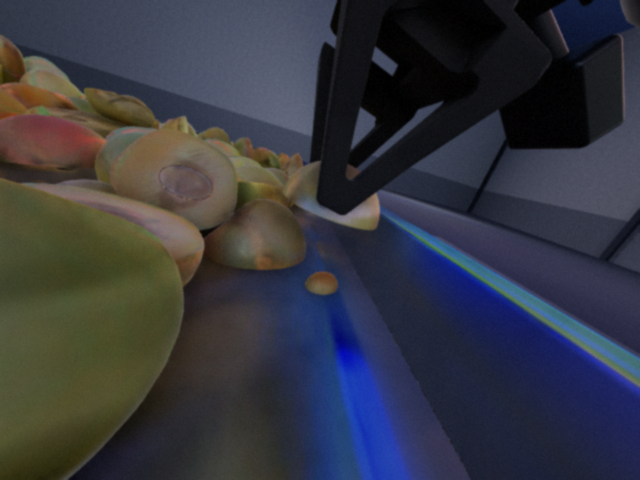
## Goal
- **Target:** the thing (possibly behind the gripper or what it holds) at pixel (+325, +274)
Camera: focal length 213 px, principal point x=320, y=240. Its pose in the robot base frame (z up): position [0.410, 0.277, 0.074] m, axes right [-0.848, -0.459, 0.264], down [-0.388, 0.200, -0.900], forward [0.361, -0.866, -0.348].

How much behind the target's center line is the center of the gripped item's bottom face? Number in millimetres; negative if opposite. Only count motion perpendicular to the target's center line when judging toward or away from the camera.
2
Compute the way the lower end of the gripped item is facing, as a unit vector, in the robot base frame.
[0.07, 0.05, -1.00]
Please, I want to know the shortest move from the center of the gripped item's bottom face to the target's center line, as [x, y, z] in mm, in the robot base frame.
[-9.1, -1.4, 0.0]
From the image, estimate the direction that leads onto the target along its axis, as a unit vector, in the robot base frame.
[0.00, 0.00, -1.00]
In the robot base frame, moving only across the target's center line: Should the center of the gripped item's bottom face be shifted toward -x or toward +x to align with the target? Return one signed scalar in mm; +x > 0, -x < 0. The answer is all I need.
-9
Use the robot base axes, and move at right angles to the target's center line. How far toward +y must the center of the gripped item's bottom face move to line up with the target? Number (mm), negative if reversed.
-1
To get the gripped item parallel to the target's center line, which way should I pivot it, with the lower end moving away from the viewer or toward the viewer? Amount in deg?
1° away
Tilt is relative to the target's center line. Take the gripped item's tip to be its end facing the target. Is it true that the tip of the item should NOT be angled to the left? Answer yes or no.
yes
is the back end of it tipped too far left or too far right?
right
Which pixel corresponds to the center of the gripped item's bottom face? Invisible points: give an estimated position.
x=329, y=209
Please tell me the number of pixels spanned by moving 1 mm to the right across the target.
1.6
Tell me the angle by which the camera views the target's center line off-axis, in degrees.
61
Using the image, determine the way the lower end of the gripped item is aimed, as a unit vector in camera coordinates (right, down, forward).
[-0.34, 0.88, 0.33]
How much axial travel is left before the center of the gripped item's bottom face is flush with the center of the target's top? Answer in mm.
40 mm
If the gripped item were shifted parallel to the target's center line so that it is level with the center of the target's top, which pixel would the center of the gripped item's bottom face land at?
x=312, y=268
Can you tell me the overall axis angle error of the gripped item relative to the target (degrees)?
5
